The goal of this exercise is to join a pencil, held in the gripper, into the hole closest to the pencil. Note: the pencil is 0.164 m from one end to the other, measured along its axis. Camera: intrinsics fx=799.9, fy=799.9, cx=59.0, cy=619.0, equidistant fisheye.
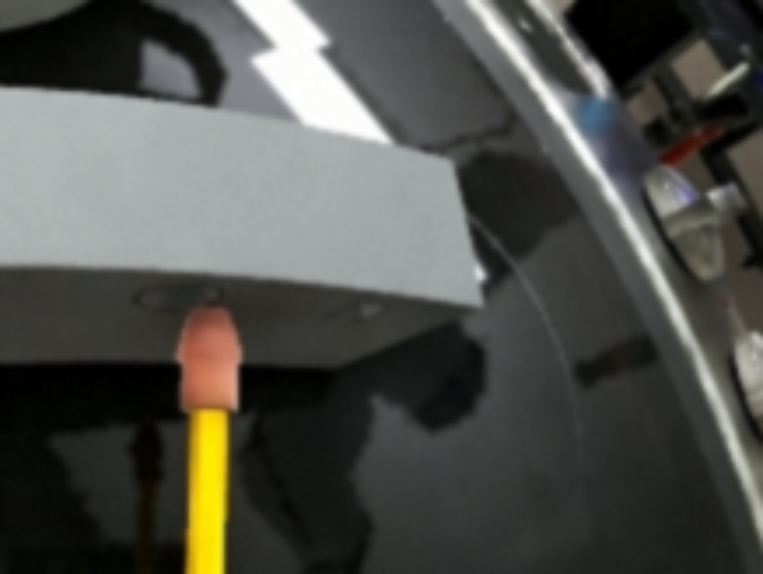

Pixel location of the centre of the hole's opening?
(178, 297)
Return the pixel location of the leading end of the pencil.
(209, 309)
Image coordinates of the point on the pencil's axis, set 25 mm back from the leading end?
(208, 423)
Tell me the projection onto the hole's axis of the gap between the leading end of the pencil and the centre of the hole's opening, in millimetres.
2.5
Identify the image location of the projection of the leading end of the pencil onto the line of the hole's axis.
(179, 308)
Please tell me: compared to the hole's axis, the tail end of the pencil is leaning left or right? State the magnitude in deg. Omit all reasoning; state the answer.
6.7 degrees left
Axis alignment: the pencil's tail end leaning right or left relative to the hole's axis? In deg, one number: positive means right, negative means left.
-6.7
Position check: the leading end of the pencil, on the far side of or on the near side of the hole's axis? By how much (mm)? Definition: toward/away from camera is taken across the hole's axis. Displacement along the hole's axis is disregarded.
Unclear from this view: probably between 4.0 mm to the near side and 6.0 mm to the far side. A closer look or another angle would help.
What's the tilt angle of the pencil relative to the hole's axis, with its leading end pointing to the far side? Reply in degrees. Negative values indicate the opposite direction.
-2.5
